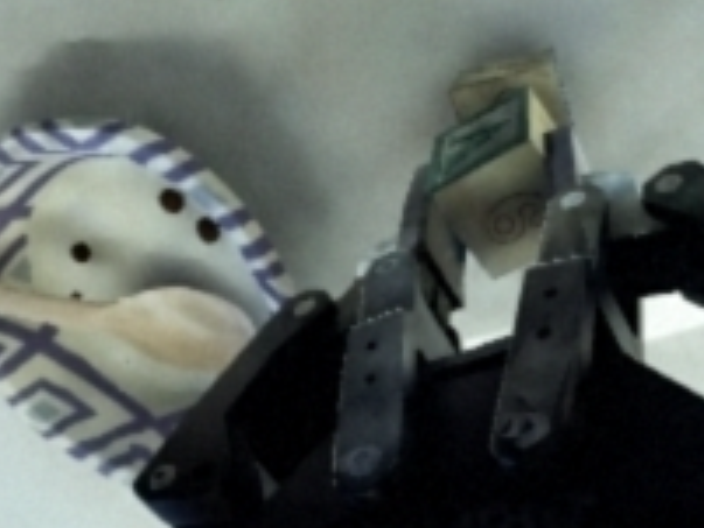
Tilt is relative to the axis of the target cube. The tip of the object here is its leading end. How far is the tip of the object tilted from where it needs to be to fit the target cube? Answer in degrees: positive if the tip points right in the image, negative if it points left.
-3.3°
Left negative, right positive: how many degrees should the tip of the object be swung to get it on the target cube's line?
3.3°
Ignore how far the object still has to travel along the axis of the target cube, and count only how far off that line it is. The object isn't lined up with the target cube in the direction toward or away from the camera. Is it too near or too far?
Too far
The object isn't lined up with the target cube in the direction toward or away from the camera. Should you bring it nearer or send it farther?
Nearer
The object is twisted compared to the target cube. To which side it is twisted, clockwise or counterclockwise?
Counterclockwise
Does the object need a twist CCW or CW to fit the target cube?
It needs a 16.2° twist CW.
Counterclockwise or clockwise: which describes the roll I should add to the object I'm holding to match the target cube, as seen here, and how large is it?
Clockwise, 16.2°.
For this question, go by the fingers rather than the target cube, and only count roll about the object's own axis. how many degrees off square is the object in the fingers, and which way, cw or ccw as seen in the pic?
8.5° ccw
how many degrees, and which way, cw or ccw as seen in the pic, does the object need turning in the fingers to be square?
8.5° cw
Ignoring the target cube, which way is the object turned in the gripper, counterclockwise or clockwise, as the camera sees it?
It's turned counterclockwise in the gripper.
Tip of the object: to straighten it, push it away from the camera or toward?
Away
